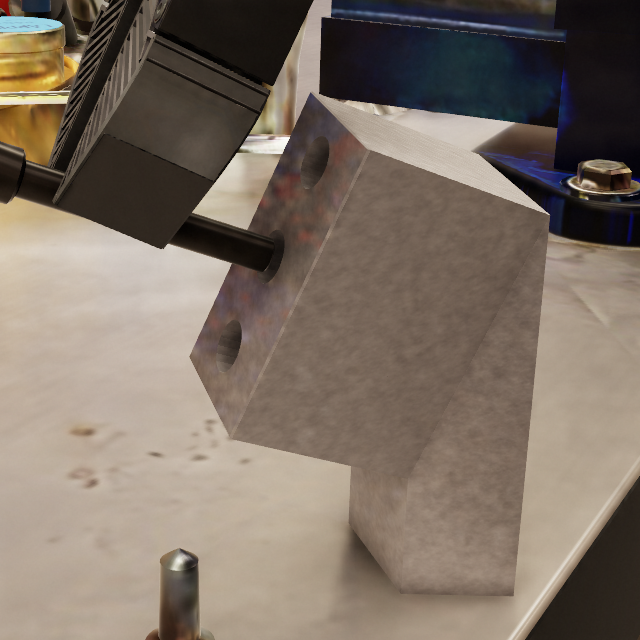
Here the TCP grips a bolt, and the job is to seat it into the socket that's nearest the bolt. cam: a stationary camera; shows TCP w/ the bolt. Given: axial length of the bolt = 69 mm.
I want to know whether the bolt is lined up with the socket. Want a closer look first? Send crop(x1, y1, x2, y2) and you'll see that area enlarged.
crop(180, 180, 330, 330)
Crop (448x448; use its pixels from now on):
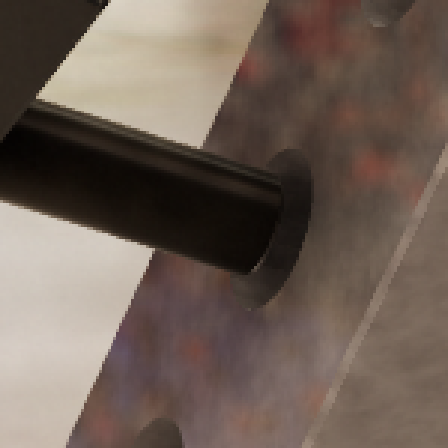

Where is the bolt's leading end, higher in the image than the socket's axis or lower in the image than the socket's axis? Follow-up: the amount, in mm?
0 mm

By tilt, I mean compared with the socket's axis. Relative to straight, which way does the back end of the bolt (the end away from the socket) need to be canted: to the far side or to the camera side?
Camera side

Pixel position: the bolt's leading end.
(262, 225)

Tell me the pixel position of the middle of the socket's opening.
(270, 228)

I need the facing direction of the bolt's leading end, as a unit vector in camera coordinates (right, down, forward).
[0.88, 0.26, 0.41]

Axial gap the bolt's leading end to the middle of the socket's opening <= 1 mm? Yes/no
yes

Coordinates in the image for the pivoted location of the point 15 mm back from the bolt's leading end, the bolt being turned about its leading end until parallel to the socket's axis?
(93, 174)
